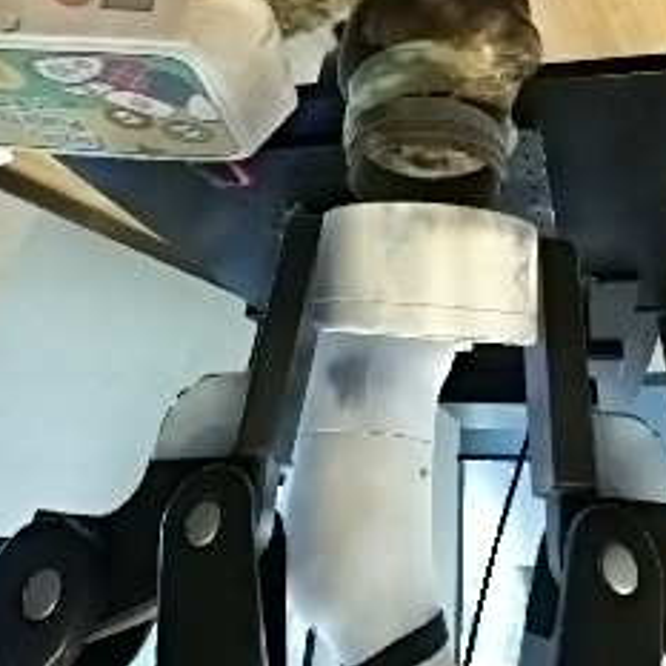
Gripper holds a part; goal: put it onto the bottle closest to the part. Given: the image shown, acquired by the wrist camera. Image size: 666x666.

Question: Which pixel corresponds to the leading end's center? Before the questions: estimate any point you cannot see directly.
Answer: (429, 226)
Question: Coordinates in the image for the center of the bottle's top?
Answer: (425, 186)
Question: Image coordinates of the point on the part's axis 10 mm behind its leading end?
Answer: (426, 282)
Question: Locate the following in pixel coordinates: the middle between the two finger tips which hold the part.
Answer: (428, 240)
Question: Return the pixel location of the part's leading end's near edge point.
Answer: (432, 202)
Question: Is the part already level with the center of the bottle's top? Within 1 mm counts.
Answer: no
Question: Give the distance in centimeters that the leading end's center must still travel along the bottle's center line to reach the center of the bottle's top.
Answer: 1.01 cm
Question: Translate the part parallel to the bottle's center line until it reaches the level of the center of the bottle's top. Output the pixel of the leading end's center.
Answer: (432, 179)
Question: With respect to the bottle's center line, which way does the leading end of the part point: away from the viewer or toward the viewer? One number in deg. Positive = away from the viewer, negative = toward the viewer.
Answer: -14
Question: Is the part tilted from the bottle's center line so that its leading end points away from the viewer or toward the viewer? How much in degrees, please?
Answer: 14 degrees toward
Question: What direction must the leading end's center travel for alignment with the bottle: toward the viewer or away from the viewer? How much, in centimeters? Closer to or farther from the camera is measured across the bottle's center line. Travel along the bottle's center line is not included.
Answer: 0.31 cm away
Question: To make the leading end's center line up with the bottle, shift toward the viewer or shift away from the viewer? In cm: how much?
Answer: 0.31 cm away
